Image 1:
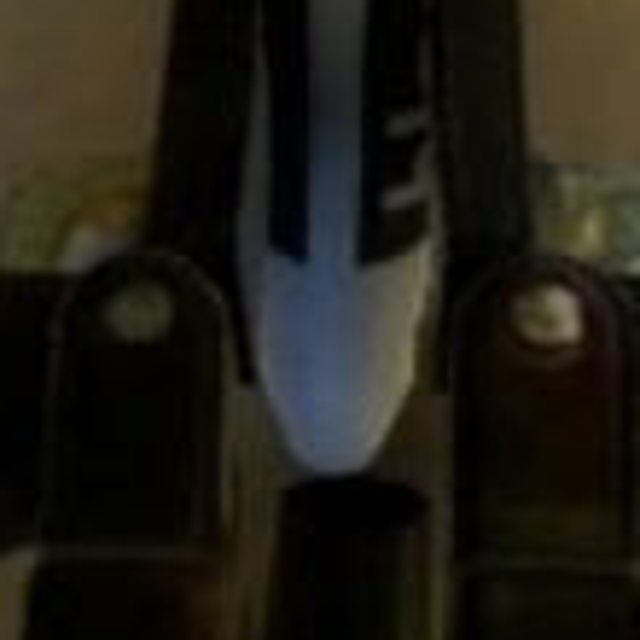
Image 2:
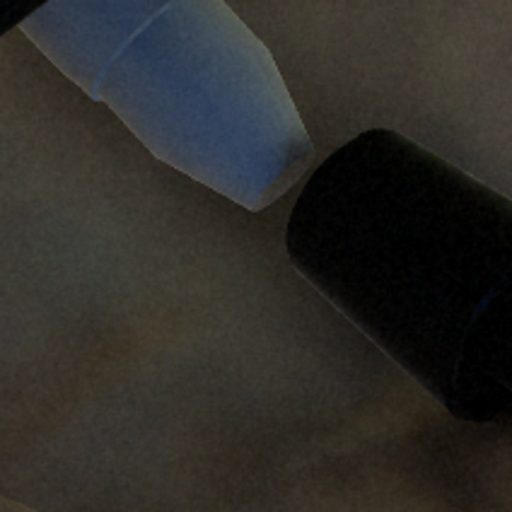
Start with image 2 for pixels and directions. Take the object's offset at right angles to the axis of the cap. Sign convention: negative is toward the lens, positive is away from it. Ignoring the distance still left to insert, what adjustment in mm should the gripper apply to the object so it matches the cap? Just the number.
1

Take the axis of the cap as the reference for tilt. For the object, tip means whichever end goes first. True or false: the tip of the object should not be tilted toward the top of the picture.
False

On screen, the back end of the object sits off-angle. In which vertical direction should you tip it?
Down

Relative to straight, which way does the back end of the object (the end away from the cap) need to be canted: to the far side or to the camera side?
Far side

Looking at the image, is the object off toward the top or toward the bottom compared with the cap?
It's off toward the bottom of the image.
